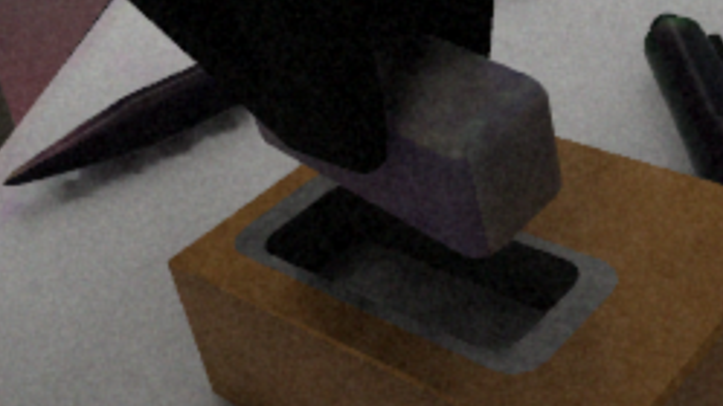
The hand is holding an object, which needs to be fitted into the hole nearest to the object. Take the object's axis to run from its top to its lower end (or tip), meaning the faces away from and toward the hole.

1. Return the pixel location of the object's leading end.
[407, 167]
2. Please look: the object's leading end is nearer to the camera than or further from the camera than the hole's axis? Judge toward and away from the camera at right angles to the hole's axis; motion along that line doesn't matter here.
further
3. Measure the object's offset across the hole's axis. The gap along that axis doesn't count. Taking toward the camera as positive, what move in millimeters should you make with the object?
4.2 mm
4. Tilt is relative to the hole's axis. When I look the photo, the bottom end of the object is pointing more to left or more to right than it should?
right
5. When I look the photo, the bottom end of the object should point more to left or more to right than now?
left
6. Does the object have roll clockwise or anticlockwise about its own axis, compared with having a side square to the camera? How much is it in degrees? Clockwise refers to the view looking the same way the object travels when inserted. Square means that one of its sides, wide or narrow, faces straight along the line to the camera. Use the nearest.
35 deg anticlockwise
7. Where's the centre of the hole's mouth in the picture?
[414, 257]
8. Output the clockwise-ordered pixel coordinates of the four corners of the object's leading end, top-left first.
[260, 144], [343, 80], [570, 192], [486, 274]
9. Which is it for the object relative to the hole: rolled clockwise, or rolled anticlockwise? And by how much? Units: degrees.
4 deg clockwise
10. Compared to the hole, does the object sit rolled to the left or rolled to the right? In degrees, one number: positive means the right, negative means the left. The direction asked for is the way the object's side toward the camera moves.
-4
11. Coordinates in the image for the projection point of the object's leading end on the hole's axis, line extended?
[398, 190]
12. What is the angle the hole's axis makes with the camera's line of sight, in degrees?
53
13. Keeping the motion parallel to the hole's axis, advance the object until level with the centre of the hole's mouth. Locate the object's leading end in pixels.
[422, 233]
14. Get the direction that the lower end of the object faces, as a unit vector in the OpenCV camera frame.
[0.16, 0.79, 0.59]
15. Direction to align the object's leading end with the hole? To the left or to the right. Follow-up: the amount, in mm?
1.6 mm left
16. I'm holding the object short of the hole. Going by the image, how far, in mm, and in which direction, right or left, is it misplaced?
1.6 mm, right
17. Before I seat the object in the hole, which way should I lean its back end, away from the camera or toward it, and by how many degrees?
Away from the camera, by 9 degrees.
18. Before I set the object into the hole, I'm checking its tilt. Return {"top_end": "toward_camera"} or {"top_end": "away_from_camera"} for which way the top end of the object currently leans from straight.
{"top_end": "toward_camera"}
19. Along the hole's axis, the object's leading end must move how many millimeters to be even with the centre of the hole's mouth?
9.5 mm
